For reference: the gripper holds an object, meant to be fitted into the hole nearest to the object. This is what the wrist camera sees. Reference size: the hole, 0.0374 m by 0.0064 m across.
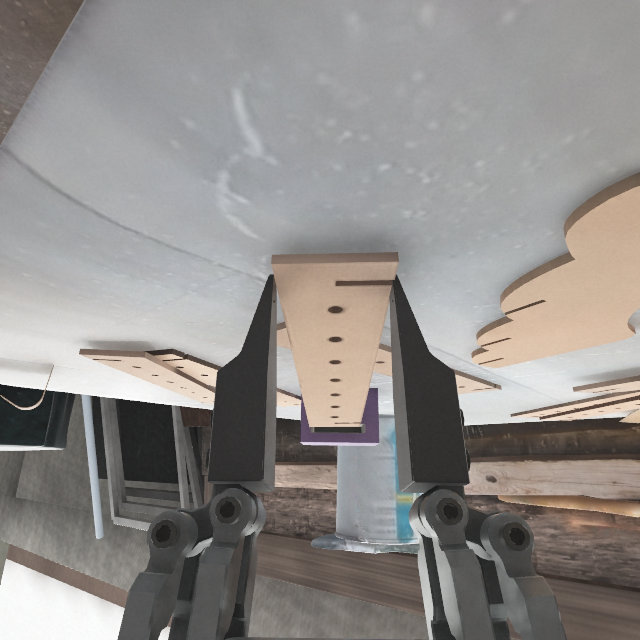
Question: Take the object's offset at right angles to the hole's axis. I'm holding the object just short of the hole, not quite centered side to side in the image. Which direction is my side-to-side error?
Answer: Leftward.

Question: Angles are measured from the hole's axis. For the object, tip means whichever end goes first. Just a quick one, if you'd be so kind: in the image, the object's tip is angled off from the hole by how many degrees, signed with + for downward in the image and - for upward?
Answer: +7°

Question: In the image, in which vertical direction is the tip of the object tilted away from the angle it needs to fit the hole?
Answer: Down

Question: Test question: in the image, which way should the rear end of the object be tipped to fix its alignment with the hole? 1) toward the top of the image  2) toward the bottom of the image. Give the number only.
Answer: 2
